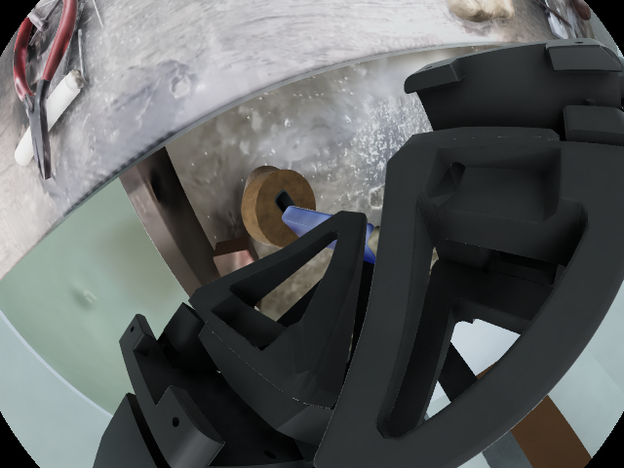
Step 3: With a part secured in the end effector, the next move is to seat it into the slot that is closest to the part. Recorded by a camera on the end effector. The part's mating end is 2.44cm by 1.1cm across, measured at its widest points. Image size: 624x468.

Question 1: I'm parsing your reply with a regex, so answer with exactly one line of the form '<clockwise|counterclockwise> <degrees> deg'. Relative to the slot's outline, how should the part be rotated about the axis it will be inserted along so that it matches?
clockwise 11 deg
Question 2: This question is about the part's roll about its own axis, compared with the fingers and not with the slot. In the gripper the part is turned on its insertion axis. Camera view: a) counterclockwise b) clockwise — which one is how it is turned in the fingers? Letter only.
a
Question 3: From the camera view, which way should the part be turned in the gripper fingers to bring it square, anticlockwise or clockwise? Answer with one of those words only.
clockwise
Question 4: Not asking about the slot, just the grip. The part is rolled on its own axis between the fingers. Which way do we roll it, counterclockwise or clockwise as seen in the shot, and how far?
Clockwise, 8°
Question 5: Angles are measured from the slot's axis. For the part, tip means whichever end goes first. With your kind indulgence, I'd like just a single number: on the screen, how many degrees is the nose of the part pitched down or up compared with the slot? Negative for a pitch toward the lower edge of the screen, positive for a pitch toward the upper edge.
+9°
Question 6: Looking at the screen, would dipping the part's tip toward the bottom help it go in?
Yes
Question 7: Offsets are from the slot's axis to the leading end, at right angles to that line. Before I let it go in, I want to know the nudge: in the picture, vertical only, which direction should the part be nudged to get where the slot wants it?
Up
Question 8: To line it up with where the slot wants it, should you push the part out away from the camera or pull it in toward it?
Push out
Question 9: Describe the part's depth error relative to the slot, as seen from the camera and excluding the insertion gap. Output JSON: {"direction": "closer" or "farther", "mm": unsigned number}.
{"direction": "closer", "mm": 12.1}
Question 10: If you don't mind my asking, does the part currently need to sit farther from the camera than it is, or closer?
farther
